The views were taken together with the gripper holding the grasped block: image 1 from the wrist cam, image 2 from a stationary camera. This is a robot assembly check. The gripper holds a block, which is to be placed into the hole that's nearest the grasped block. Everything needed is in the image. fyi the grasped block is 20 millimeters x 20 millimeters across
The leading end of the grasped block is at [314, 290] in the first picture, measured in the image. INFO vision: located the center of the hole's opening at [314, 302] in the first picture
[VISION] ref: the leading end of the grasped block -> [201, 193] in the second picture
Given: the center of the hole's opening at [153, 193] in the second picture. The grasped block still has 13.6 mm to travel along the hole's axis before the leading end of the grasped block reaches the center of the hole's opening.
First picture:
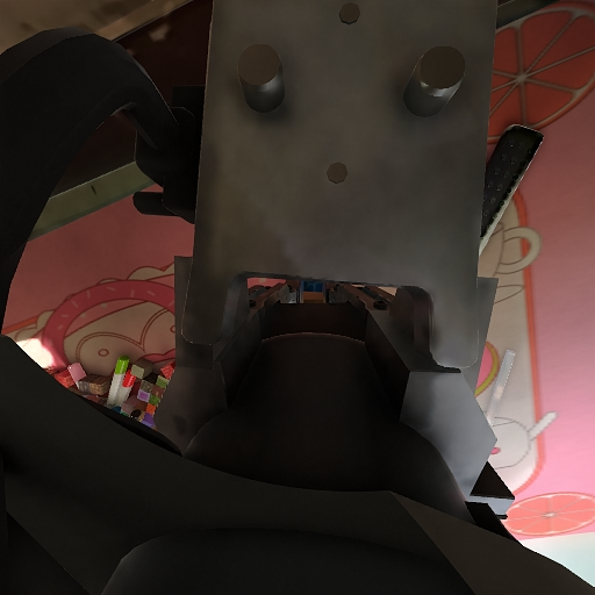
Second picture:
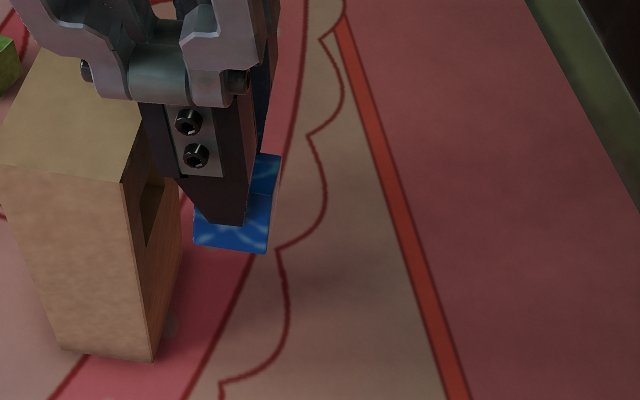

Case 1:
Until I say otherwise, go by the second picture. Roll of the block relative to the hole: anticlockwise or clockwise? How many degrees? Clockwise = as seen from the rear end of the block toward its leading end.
18° clockwise
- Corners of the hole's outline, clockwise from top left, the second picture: [160, 137], [165, 186], [145, 248], [138, 202]
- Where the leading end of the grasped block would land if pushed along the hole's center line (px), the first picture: [314, 303]
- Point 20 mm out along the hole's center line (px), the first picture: [314, 283]
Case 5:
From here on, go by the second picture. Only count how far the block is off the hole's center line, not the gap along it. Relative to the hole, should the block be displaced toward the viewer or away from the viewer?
Away from the viewer
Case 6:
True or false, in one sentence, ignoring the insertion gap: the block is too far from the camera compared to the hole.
False, it is not too far from the camera.
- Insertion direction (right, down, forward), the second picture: [-0.99, -0.16, -0.03]
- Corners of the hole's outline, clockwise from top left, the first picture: [303, 299], [324, 299], [325, 304], [302, 304]
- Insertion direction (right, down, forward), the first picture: [0.02, 0.97, 0.22]
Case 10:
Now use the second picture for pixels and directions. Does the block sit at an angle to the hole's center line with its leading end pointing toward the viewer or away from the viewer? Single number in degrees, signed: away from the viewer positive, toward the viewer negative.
1
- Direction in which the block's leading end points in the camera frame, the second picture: [-0.99, -0.15, -0.01]
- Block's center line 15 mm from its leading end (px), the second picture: [256, 202]
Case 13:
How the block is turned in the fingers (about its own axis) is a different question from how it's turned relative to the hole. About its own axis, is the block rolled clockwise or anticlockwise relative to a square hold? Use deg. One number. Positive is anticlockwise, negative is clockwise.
-17
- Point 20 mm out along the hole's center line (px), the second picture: [225, 205]
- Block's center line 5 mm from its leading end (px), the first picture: [314, 285]
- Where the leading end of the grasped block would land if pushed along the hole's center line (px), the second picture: [151, 185]
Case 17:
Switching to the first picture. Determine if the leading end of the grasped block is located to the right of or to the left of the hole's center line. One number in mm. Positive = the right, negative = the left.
1
